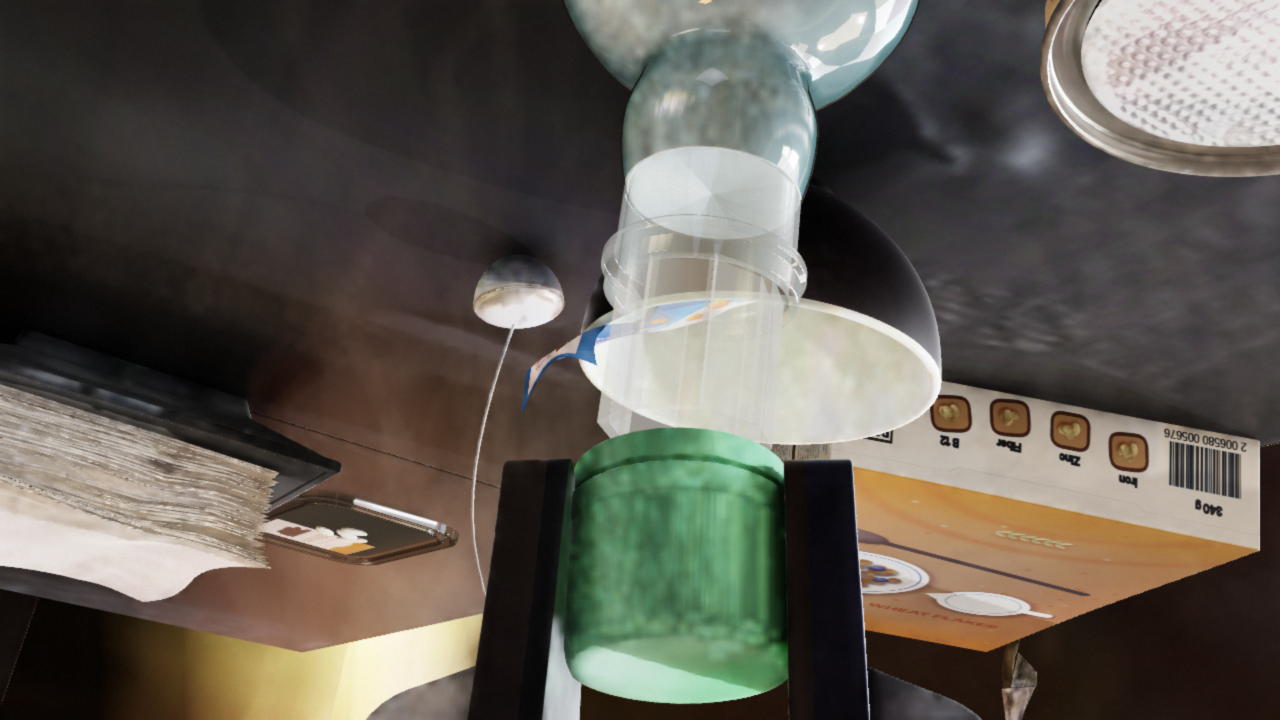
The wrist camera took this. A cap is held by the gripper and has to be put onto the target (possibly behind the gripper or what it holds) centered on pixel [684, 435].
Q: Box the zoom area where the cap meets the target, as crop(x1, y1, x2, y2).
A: crop(450, 230, 910, 690)
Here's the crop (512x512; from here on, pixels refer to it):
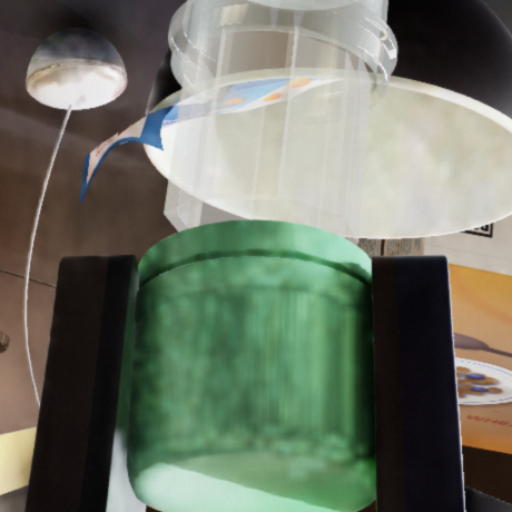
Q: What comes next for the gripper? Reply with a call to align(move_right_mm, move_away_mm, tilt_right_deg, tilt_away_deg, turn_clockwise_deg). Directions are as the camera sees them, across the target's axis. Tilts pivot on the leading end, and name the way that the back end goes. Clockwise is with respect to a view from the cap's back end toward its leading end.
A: align(-0.1, -0.5, -5, 9, 0)
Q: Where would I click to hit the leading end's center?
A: (256, 277)
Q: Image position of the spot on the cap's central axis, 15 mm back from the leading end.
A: (255, 415)
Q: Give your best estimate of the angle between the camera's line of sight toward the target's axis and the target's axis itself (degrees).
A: 70
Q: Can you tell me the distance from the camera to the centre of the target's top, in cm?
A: 14.0 cm
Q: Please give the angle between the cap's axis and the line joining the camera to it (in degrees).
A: 63
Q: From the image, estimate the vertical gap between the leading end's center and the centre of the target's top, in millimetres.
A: 5
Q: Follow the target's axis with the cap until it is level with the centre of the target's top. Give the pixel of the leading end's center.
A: (261, 230)
